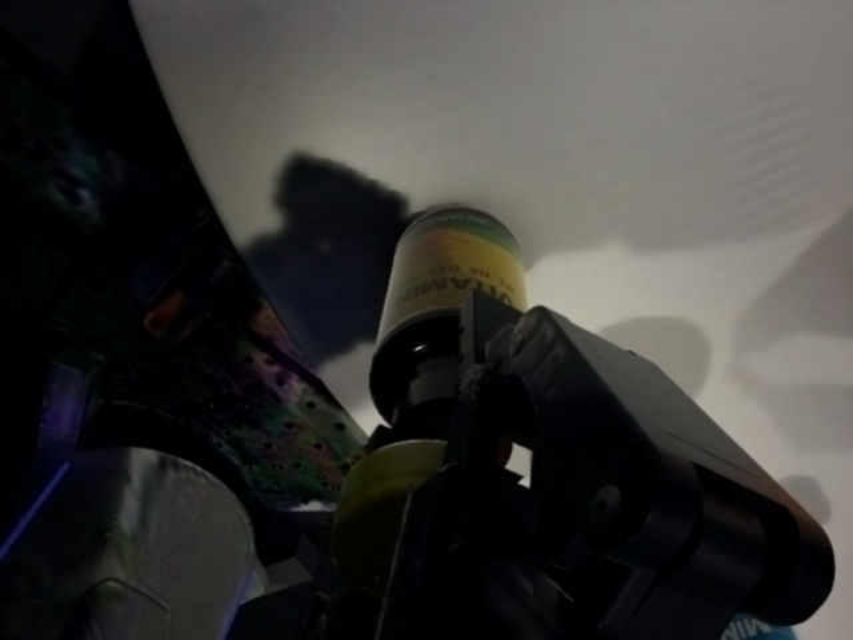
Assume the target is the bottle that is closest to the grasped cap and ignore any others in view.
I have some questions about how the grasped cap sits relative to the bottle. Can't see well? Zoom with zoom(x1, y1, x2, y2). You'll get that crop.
zoom(230, 350, 520, 640)
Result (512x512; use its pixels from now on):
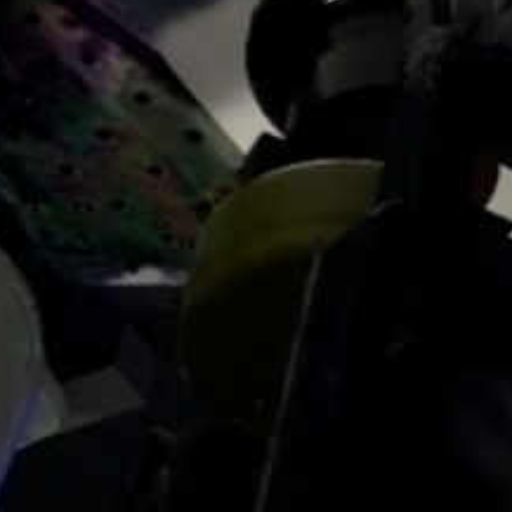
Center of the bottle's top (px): (390,168)
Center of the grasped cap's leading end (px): (348,272)
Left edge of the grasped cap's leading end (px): (195,265)
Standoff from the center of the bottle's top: 24.8 mm
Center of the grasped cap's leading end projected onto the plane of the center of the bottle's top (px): (358,142)
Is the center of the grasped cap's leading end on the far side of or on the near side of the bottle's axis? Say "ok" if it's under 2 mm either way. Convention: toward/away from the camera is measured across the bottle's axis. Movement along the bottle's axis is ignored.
Near side
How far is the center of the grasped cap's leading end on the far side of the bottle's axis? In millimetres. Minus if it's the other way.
-4.9
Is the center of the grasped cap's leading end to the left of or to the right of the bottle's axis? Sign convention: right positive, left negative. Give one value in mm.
-4.8
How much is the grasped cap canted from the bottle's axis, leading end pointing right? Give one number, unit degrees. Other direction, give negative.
-1
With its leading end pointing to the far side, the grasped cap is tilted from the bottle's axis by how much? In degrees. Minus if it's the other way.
0
